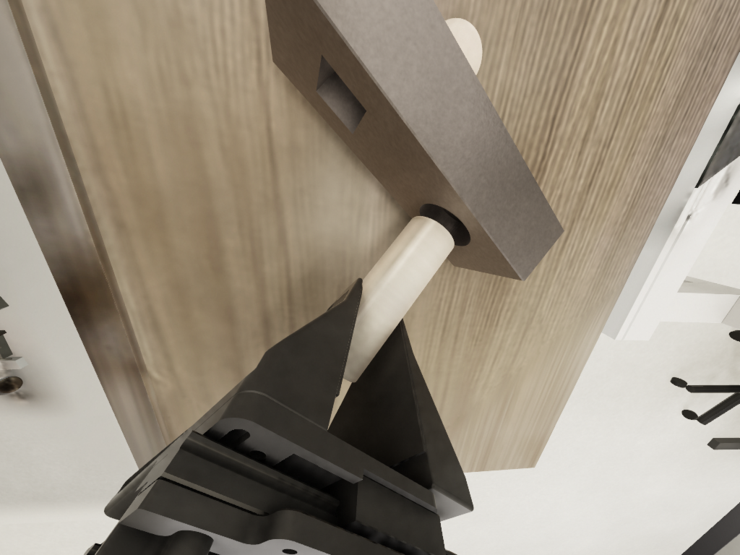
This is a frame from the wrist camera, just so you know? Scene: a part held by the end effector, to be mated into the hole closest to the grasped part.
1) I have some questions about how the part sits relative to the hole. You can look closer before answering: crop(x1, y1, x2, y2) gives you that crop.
crop(330, 170, 520, 360)
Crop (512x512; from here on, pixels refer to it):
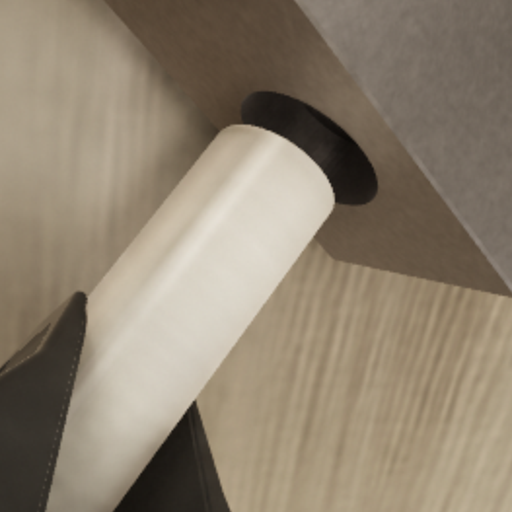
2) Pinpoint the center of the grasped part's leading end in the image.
(272, 174)
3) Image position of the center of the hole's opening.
(305, 151)
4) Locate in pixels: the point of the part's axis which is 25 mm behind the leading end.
(205, 262)
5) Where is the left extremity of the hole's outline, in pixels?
(242, 101)
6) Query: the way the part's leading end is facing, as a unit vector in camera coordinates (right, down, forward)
[0.61, -0.77, 0.19]
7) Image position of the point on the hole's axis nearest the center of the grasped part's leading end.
(289, 170)
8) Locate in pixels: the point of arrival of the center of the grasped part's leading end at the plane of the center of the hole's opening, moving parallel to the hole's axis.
(287, 156)
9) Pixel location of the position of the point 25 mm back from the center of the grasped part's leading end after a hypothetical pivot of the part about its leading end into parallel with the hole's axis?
(198, 262)
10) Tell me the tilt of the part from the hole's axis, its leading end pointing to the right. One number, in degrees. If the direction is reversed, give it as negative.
-3
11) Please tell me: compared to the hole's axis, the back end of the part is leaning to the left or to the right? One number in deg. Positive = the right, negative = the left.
3
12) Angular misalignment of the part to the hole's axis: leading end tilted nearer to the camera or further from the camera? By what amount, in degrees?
7 degrees further
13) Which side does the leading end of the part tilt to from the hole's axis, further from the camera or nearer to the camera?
further
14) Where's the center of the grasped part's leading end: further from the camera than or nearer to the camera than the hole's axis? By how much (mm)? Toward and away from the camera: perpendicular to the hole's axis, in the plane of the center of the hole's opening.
7.2 mm further
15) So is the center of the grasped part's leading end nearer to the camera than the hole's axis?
no
